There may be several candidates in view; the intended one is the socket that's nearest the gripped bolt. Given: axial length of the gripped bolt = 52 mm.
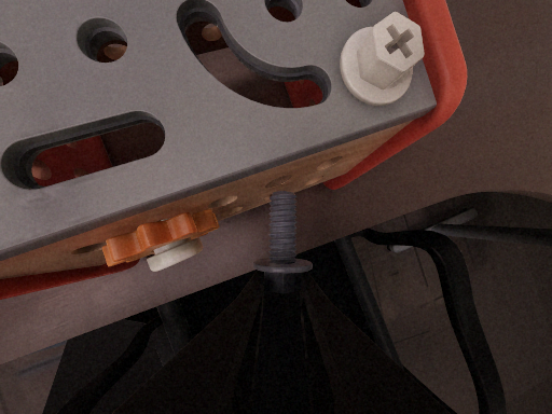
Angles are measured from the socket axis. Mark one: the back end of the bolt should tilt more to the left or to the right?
right
